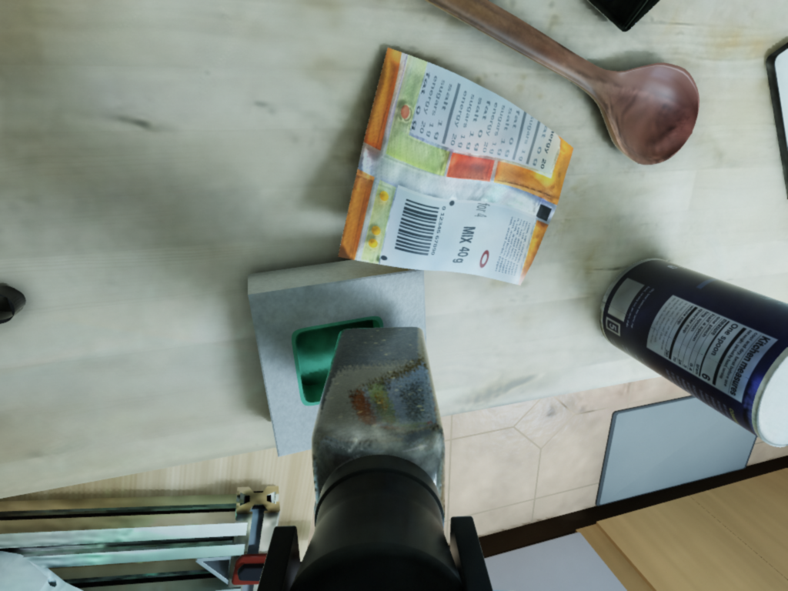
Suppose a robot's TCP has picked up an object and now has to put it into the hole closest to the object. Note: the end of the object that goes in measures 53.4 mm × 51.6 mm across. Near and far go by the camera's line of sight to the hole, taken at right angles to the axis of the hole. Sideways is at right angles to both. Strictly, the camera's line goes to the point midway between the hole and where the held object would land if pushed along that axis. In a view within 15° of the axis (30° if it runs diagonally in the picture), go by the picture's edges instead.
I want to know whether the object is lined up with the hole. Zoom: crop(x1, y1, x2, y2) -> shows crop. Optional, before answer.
crop(150, 171, 570, 591)
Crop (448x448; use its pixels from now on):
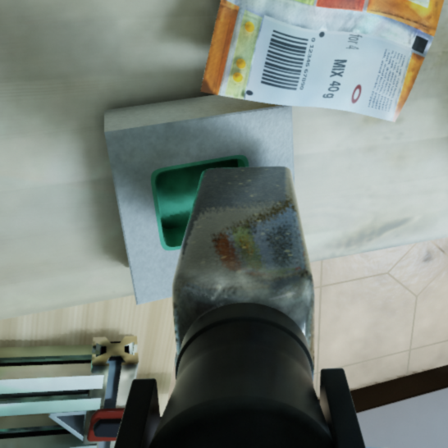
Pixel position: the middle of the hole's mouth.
(204, 203)
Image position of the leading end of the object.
(247, 205)
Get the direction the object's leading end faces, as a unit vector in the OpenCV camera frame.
[-0.01, -0.29, 0.96]
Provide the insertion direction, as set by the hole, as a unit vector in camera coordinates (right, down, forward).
[-0.28, -0.34, 0.90]
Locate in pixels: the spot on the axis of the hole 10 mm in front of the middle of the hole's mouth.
(207, 211)
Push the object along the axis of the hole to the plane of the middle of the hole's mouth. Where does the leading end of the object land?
(242, 196)
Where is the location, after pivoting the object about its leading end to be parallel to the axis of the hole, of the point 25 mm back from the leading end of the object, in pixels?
(259, 227)
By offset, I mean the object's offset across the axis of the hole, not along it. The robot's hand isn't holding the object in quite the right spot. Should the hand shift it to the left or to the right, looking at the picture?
It should shift it to the left.
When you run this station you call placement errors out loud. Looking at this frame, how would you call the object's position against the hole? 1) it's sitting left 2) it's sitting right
2
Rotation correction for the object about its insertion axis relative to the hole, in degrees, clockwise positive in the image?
-2
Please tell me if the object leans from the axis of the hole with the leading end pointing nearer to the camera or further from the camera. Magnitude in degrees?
further, 10°
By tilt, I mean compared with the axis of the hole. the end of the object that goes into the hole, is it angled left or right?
right
